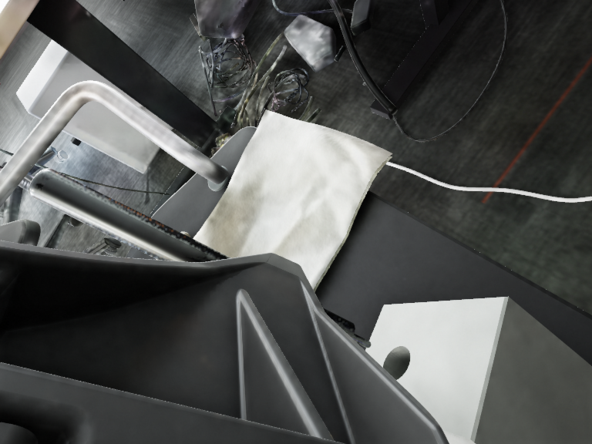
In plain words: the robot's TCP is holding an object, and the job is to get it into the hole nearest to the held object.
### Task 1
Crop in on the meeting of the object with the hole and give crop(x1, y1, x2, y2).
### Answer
crop(320, 320, 420, 420)
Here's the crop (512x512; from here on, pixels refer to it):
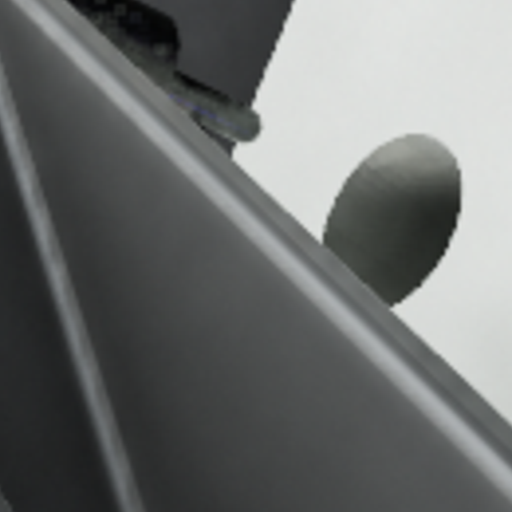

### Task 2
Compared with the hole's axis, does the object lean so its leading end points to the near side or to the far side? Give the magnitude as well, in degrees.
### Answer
0.3 degrees to the far side

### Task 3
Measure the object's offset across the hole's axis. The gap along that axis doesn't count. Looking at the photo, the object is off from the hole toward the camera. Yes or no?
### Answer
Yes

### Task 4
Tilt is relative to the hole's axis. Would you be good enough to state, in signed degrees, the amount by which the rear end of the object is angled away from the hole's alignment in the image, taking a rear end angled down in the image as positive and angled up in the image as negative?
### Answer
+7.5°

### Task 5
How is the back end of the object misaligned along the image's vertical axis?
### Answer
Tilted down
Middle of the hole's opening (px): [389, 220]
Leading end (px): [258, 131]
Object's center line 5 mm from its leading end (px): [195, 100]
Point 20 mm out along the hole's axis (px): [162, 61]
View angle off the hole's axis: 53.4 degrees
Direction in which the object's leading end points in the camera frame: [0.85, 0.48, 0.24]
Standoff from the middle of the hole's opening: 13 mm
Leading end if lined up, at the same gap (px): [248, 121]
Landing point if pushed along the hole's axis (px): [401, 232]
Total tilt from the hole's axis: 7.5 degrees
